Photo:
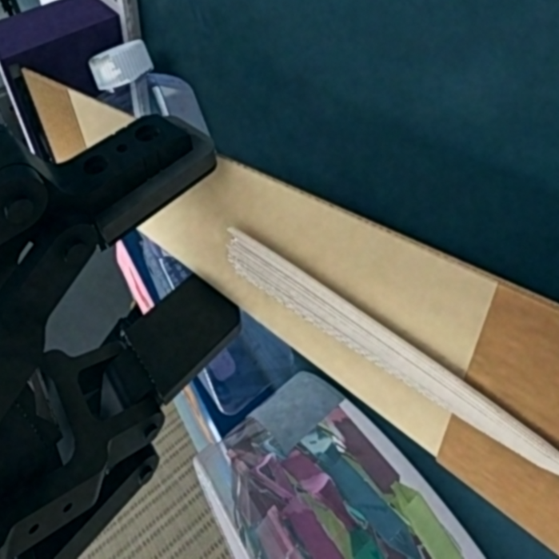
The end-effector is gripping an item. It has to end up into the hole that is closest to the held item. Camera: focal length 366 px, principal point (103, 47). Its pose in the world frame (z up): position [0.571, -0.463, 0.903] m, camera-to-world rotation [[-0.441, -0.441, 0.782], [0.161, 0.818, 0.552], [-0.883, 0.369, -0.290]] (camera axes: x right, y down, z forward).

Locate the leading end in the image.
(42, 122)

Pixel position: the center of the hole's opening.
(35, 125)

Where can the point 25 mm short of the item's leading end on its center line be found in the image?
(68, 139)

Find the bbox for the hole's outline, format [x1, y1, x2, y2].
[13, 75, 52, 167]

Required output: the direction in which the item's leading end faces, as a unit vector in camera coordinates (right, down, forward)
[-0.64, -0.18, 0.75]

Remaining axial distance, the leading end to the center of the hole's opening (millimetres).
10 mm

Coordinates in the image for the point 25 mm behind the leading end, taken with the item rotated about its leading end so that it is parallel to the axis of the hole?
(58, 152)

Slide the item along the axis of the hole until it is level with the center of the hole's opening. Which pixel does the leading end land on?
(37, 111)

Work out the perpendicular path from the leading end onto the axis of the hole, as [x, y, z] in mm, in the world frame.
[0.0, 9.2, 3.8]

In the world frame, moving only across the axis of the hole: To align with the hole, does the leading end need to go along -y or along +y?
+y

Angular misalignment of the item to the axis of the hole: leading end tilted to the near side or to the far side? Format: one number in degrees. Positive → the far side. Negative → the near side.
8

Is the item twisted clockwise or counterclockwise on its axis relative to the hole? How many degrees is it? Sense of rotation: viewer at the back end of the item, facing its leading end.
1° clockwise

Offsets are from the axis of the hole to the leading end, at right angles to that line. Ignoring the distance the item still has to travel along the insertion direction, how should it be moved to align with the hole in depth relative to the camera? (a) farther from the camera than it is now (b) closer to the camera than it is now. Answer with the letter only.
a

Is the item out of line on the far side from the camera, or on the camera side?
On the camera side, 9 mm.

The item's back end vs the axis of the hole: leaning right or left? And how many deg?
17° right

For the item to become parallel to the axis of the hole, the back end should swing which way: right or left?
left

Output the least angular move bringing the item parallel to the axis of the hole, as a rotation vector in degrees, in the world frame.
[0, 16, -9]
